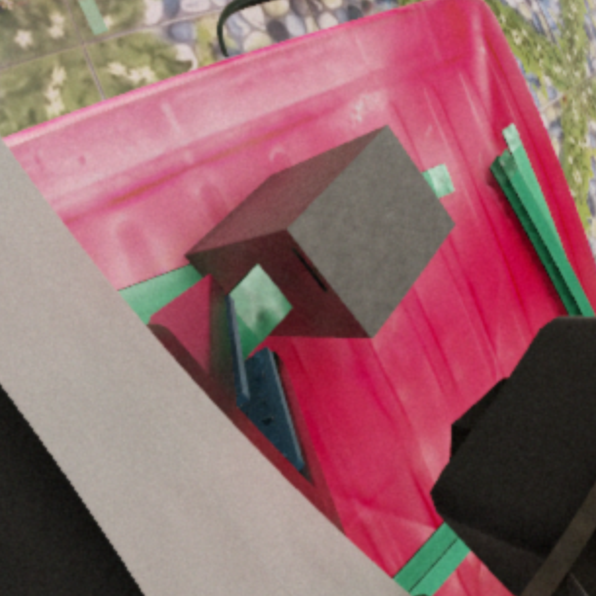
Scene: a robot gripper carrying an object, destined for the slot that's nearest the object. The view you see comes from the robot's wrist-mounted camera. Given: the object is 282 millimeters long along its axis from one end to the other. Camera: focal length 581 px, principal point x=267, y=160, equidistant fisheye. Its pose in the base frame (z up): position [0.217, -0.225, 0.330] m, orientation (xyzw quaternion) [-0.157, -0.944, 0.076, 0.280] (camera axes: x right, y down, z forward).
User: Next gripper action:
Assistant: Swing the object's rear end 4° away from the camera, pivoting on its leading end. Move the object 4.0 mm right and 2.6 mm toward the camera. Then push it straight in.
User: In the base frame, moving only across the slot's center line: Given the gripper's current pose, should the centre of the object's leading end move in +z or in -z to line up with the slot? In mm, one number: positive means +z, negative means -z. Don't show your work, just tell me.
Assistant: +3.8
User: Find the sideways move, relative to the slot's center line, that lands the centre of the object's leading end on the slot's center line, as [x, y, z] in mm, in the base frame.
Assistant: [-1.0, 2.7, 3.8]
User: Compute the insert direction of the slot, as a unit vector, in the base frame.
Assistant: [-0.94, -0.35, 0.00]
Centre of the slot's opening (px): x=309, y=270
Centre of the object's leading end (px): x=274, y=286
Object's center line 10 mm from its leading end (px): x=252, y=311
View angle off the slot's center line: 62°
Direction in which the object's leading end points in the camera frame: [0.59, -0.54, 0.60]
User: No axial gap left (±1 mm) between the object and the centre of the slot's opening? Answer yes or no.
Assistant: No
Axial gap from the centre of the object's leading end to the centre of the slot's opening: 9.4 mm
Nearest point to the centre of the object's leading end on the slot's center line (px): x=288, y=293
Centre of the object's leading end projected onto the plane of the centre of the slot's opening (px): x=296, y=263
